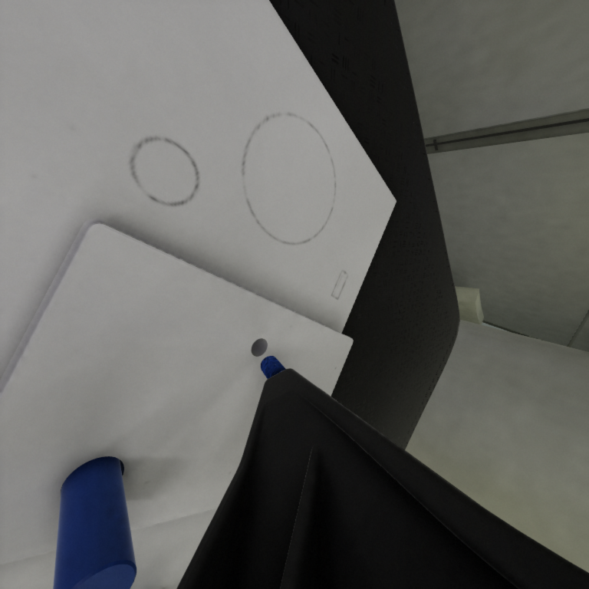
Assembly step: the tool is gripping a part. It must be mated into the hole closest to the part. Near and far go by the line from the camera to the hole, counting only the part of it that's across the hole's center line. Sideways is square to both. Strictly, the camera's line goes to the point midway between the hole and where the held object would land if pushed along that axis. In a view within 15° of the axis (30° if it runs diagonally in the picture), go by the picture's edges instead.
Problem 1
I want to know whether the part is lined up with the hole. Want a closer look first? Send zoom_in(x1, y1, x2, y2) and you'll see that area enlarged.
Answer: zoom_in(200, 290, 300, 390)
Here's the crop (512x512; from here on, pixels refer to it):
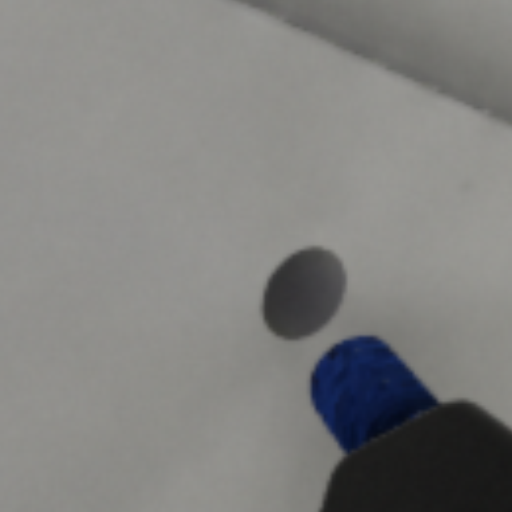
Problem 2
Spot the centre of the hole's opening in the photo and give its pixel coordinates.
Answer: (306, 293)
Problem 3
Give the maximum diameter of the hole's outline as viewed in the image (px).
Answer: 98 px
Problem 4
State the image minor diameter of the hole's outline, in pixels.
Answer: 73 px
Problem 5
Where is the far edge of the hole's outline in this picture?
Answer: (334, 315)
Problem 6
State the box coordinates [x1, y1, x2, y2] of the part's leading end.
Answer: [307, 333, 397, 423]
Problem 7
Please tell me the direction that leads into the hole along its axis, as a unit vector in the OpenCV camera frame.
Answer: [-0.64, -0.21, 0.74]
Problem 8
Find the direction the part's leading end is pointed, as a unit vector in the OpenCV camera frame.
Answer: [-0.40, -0.14, 0.91]
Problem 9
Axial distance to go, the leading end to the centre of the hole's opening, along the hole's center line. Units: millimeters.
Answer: 11.6 mm
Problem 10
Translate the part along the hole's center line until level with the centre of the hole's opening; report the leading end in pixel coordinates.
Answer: (283, 326)
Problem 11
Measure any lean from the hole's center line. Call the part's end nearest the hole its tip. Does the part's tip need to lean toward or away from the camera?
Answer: It needs to lean toward the camera.
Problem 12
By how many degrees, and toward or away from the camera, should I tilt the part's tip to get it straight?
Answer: 16 degrees, toward the camera.
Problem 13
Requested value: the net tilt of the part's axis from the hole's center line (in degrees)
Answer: 17°
